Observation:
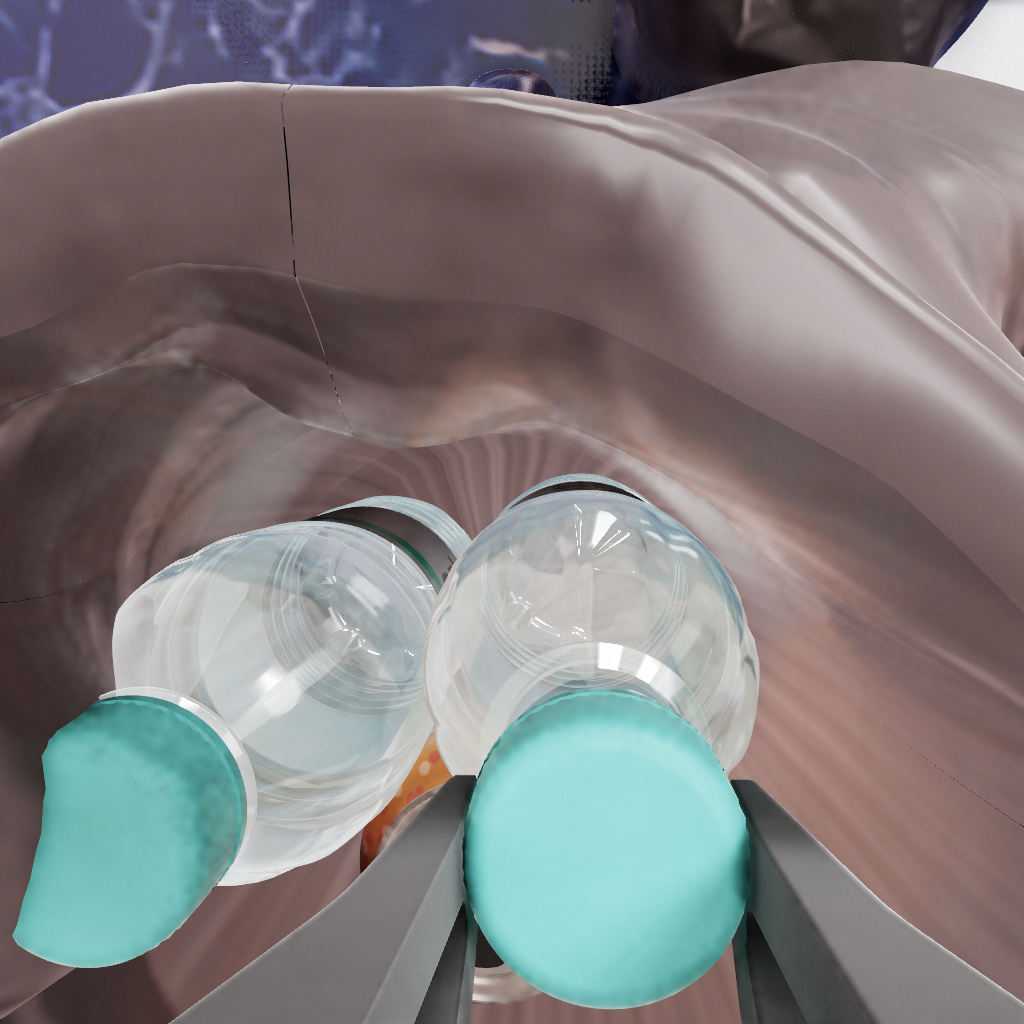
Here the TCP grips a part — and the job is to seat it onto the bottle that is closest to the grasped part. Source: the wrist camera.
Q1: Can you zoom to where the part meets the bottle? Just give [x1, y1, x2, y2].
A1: [280, 410, 850, 980]
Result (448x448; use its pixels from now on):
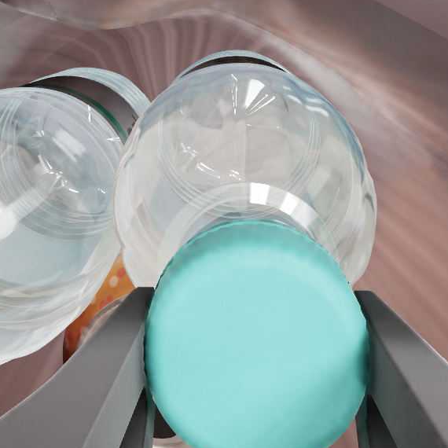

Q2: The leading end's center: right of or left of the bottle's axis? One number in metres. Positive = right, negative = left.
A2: 0.000

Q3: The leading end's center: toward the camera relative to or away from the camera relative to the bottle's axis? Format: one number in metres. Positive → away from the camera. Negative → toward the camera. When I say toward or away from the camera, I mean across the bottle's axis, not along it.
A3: 0.002

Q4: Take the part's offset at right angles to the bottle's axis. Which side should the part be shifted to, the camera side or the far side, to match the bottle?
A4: The camera side, 2 mm.

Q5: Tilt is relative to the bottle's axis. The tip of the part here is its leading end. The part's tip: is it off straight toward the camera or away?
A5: Away, by 5°.

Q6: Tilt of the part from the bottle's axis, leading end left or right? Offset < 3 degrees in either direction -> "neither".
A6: neither
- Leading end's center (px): (252, 320)
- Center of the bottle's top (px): (247, 273)
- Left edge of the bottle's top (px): (155, 279)
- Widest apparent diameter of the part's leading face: 207 px
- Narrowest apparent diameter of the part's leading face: 201 px
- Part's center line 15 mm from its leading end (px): (255, 357)
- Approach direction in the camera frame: [0.06, -0.08, 1.00]
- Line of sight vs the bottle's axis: 20 degrees

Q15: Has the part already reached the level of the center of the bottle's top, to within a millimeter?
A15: No
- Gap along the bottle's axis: 0.015 m
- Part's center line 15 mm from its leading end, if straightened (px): (256, 366)
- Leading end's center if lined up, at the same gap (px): (250, 307)
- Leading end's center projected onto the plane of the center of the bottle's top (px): (249, 284)
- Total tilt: 5 degrees
